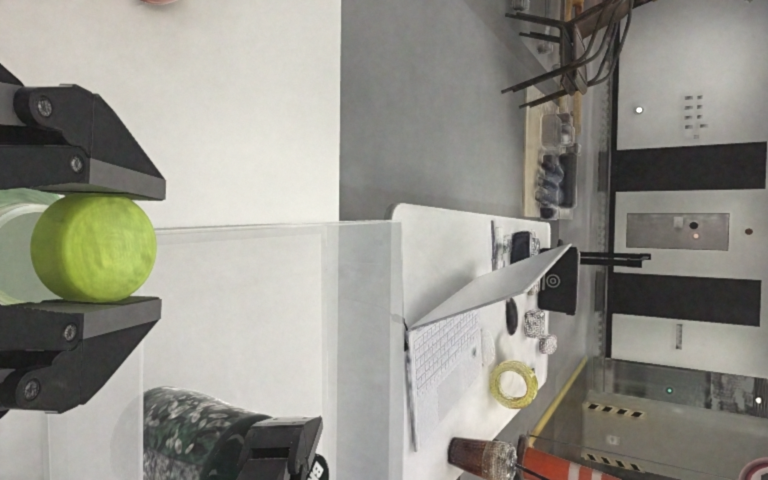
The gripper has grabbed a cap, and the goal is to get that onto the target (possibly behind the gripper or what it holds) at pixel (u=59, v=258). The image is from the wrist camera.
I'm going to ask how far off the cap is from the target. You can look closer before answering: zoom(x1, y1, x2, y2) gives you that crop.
zoom(0, 130, 220, 350)
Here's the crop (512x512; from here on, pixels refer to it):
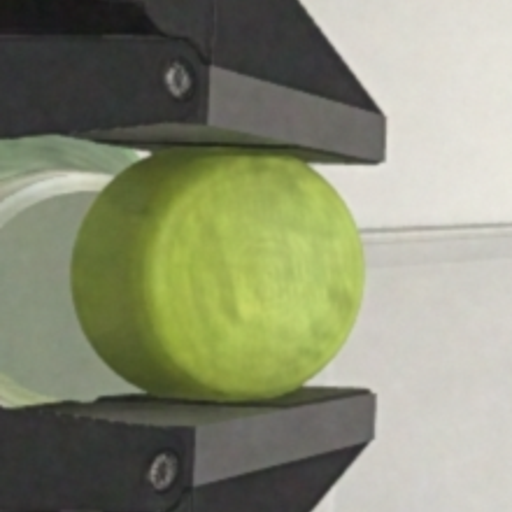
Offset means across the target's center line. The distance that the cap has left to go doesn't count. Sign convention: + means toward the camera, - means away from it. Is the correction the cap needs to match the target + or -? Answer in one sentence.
The correction is +.
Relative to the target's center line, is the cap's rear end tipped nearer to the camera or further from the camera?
Further
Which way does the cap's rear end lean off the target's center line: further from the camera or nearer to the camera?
Further
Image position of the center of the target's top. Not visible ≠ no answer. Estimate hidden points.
[137, 299]
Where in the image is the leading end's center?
[201, 273]
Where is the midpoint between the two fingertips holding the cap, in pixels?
[281, 274]
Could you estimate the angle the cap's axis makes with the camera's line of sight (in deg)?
35
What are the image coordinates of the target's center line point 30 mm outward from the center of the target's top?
[293, 312]
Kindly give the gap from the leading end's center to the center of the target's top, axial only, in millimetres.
4
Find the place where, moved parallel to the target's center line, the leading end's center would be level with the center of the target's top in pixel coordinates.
[183, 272]
